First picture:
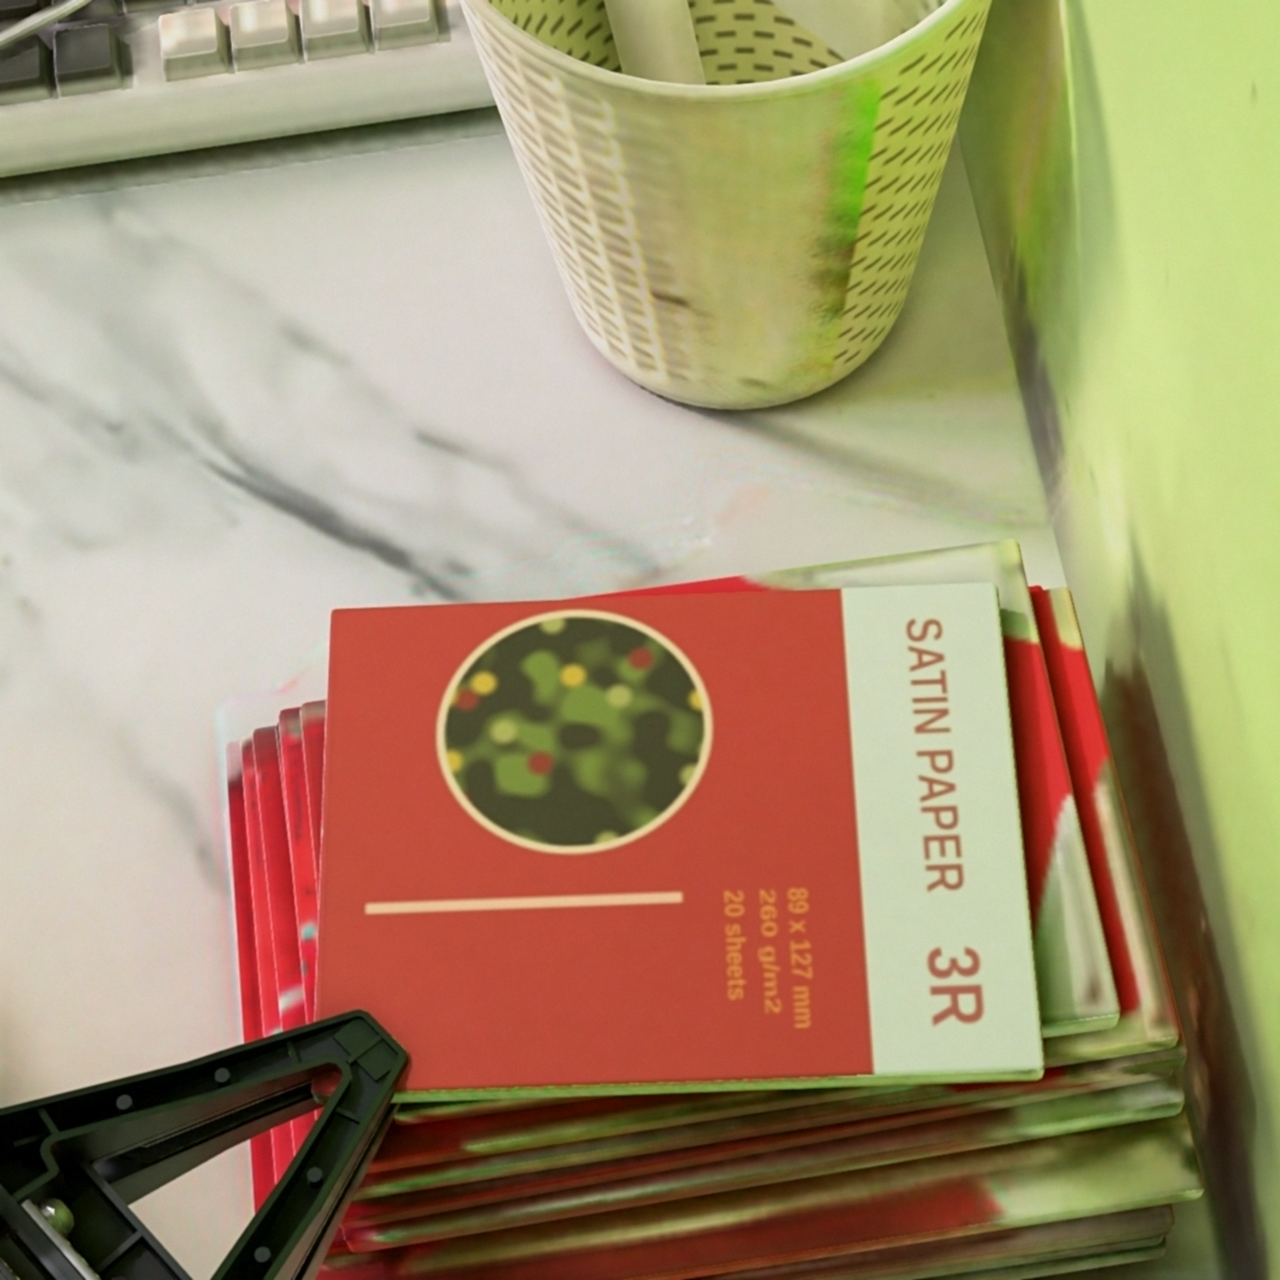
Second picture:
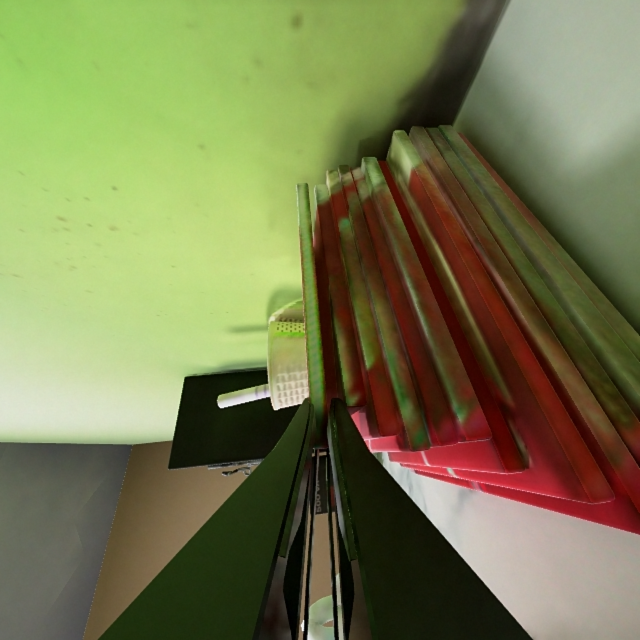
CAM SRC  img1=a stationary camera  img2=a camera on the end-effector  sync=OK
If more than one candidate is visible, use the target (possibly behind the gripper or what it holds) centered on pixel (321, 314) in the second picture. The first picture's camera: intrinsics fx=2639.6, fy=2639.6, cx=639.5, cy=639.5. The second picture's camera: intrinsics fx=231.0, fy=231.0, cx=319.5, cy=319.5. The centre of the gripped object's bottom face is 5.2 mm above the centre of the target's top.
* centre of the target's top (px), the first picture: (718, 811)
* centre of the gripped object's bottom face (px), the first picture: (670, 840)
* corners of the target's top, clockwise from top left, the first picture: (348, 624), (1018, 533), (1124, 1015), (388, 1116)
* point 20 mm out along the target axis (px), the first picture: (715, 770)
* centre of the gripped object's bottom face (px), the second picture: (315, 323)
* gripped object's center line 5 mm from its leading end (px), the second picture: (308, 324)
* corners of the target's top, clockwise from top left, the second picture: (314, 183), (346, 408), (327, 426), (312, 281)
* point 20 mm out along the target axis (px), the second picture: (293, 316)
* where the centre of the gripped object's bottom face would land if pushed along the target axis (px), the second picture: (323, 323)
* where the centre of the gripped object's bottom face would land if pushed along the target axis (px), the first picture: (671, 850)
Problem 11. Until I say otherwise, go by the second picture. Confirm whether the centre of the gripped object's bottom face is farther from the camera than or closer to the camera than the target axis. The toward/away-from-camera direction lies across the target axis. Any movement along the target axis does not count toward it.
closer
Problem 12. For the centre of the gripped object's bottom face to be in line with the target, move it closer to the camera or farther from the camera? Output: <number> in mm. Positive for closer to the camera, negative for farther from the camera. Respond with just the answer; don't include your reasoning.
-11.2
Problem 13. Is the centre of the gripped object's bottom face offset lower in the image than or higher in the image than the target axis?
lower
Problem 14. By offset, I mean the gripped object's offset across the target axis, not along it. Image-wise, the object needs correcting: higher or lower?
Higher
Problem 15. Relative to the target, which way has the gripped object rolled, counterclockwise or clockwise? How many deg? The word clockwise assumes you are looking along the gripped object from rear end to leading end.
clockwise, 5.7°
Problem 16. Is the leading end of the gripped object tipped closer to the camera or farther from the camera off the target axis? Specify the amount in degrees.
closer, 1.4°
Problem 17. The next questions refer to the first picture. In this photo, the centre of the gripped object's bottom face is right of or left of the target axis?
left
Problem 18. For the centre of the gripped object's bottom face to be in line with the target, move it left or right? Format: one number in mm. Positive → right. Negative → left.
+10.1
